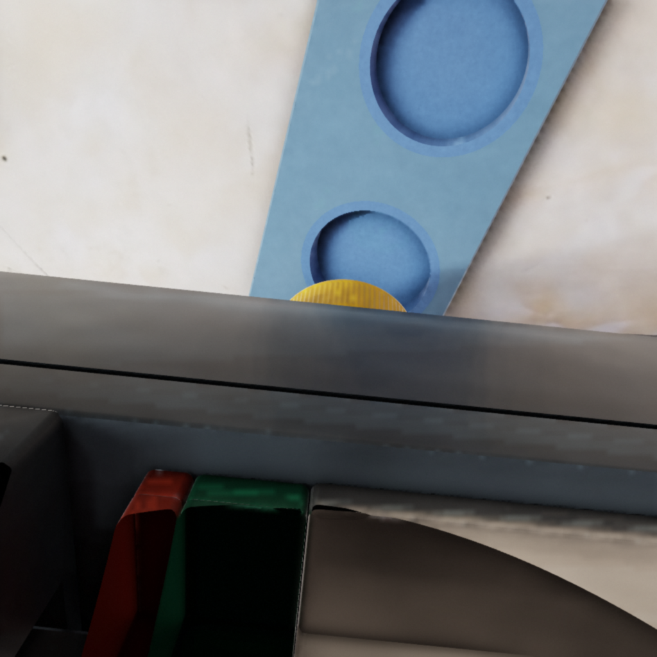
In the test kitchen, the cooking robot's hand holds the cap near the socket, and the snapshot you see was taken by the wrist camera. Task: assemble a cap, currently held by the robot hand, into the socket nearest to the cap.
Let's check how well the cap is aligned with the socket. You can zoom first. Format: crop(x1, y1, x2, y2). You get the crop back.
crop(180, 130, 500, 450)
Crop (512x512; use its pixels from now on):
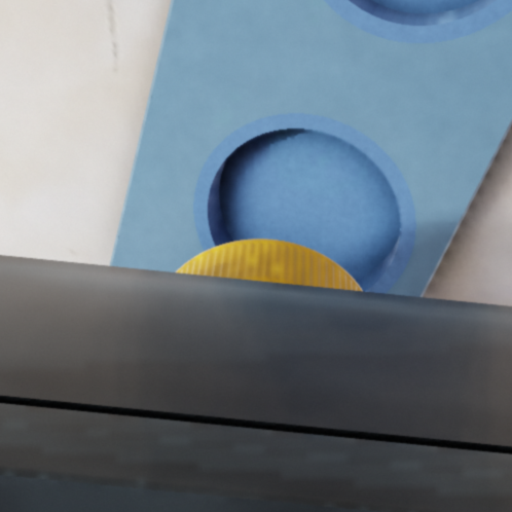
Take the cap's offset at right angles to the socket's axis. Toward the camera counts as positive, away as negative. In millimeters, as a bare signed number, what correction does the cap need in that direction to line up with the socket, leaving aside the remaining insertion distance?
2
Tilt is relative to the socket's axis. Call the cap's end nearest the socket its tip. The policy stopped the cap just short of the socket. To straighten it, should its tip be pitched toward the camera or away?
Its tip should be pitched toward the camera.
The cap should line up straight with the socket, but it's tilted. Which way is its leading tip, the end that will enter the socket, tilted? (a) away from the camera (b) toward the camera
a
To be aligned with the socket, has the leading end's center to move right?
No
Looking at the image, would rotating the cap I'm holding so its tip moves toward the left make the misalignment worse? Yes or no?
Yes
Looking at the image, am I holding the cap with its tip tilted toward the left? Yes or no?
Yes
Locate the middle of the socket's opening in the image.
[301, 223]
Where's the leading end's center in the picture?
[262, 339]
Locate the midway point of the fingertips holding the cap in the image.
[260, 359]
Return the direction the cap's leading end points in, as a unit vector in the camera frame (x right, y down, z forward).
[0.08, -0.52, 0.85]
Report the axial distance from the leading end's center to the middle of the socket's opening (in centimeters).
3.1
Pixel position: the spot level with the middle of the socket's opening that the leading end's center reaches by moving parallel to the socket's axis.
[308, 235]
